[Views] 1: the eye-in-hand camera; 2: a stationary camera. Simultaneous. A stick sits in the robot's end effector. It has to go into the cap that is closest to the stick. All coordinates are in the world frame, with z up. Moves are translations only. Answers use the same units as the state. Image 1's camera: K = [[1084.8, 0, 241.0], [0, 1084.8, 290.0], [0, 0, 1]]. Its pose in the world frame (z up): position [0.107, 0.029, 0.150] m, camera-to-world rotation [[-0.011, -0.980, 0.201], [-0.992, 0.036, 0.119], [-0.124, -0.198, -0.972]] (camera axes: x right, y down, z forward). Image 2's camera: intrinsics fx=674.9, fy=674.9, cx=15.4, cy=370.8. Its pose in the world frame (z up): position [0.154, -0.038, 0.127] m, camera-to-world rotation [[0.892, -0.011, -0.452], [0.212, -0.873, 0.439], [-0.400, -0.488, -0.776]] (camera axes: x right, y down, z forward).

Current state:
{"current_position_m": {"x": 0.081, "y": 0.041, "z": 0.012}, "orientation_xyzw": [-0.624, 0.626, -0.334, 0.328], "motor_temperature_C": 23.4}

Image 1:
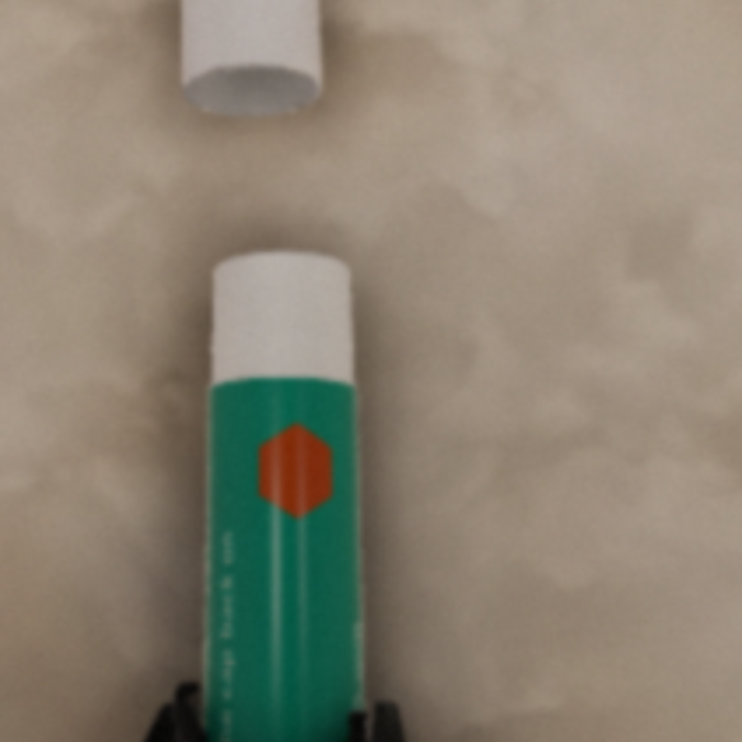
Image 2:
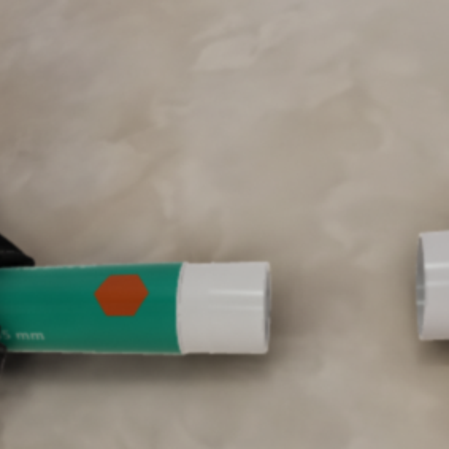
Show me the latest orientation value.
[-0.624, 0.626, -0.334, 0.328]
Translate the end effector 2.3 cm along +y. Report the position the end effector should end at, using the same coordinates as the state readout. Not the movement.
{"x": 0.081, "y": 0.064, "z": 0.012}
